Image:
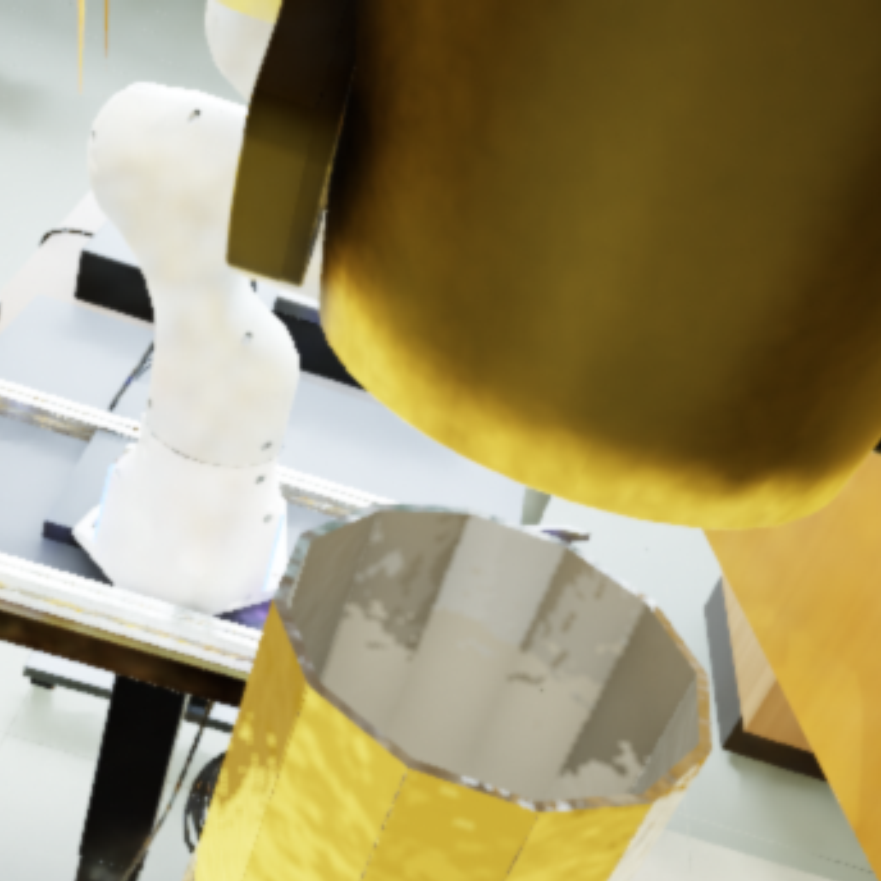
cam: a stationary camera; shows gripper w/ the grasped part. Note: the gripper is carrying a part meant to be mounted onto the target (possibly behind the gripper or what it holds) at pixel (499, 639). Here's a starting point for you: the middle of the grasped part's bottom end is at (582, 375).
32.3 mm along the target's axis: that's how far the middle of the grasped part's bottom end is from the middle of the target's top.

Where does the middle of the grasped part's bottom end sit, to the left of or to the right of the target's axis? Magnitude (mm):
Left, 2.9 mm
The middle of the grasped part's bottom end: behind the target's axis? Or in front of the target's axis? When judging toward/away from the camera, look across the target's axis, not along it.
In front
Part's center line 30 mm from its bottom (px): (711, 47)
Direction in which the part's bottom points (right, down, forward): [-0.27, 0.77, 0.58]
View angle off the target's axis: 55°
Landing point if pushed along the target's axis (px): (472, 635)
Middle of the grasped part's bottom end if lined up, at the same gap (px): (612, 381)
